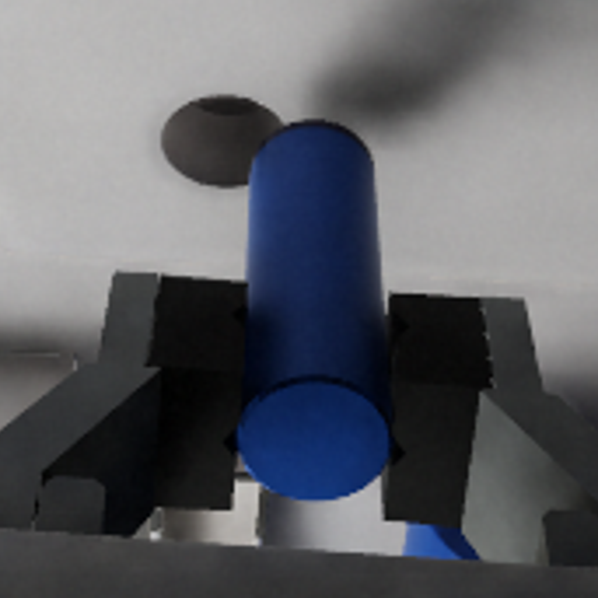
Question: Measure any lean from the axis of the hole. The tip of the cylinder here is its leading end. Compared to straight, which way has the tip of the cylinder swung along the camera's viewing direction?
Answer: Away from the camera
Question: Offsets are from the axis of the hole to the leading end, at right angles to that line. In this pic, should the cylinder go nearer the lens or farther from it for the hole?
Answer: Farther
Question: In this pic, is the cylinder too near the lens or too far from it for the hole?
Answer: Too near
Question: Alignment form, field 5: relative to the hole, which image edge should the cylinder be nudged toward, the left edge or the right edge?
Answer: Left edge
